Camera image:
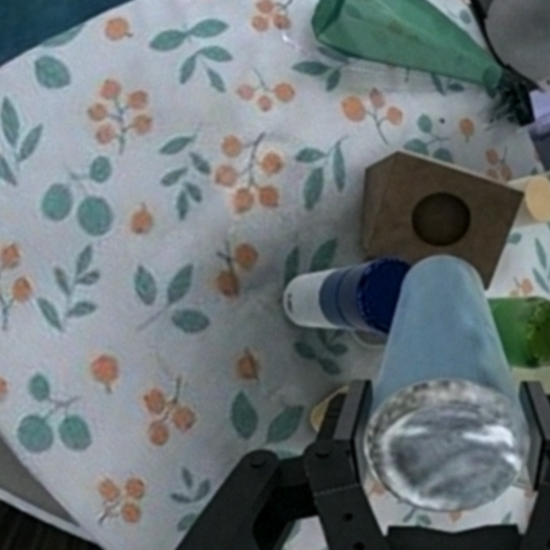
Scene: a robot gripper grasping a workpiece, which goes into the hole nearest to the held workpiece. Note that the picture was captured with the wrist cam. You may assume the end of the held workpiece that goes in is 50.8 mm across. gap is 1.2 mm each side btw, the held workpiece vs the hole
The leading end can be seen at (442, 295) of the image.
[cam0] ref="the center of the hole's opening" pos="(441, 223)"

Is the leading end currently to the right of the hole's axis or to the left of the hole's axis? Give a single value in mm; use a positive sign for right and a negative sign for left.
-1
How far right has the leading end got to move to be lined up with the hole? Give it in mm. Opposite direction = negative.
1
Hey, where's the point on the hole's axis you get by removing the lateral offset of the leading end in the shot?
(442, 262)
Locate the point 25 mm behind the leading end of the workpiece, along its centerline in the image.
(442, 310)
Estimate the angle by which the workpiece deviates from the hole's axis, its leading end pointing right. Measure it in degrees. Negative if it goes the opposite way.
0
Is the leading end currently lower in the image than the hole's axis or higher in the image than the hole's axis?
lower
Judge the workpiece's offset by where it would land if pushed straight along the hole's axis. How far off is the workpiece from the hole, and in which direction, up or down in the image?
20 mm down
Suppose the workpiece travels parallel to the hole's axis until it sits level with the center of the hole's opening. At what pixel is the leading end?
(440, 246)
